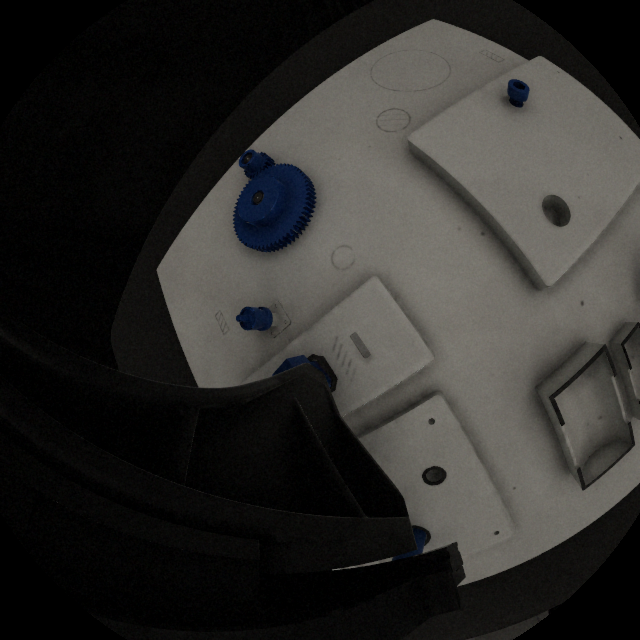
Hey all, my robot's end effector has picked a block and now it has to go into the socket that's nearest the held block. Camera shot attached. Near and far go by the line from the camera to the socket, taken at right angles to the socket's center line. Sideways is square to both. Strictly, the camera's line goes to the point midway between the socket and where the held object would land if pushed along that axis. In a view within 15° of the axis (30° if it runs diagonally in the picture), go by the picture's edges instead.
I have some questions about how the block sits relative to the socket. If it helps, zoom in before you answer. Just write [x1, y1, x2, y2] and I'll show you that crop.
[280, 330, 380, 430]
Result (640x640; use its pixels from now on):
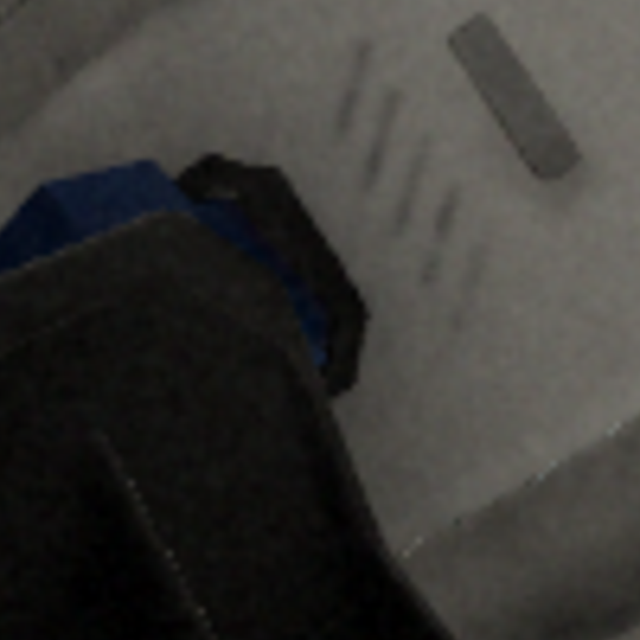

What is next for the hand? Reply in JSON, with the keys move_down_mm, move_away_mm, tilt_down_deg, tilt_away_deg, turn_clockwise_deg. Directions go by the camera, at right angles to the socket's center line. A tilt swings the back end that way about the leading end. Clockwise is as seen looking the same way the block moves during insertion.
{"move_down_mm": 0.6, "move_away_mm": -0.1, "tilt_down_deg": -1, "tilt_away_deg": 1, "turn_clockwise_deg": 0}

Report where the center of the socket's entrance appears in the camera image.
(258, 285)

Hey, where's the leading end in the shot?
(247, 282)

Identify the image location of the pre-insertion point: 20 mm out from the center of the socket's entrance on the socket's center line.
(139, 332)

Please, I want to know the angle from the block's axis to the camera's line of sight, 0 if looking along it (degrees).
27°

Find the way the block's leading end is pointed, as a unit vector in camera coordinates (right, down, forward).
[0.42, 0.01, 0.91]

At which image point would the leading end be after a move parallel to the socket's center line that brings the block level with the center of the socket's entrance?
(255, 279)
